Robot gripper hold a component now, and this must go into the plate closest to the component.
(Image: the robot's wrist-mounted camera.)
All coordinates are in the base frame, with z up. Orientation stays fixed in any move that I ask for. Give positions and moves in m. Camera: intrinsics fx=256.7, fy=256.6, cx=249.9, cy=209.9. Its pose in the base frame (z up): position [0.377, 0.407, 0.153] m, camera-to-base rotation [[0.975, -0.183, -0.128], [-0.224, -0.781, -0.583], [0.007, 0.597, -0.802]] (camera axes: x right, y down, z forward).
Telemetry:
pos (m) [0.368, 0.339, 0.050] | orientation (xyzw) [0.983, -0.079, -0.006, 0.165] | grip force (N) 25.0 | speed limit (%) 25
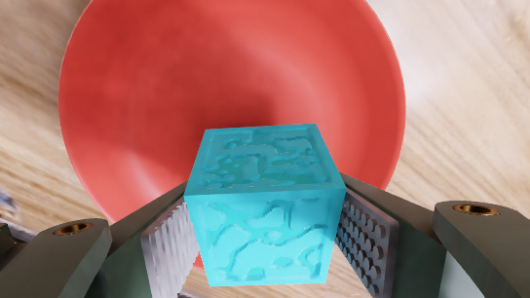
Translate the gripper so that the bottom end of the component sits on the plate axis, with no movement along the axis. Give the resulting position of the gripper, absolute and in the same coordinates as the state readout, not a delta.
[0.355, 0.343, 0.050]
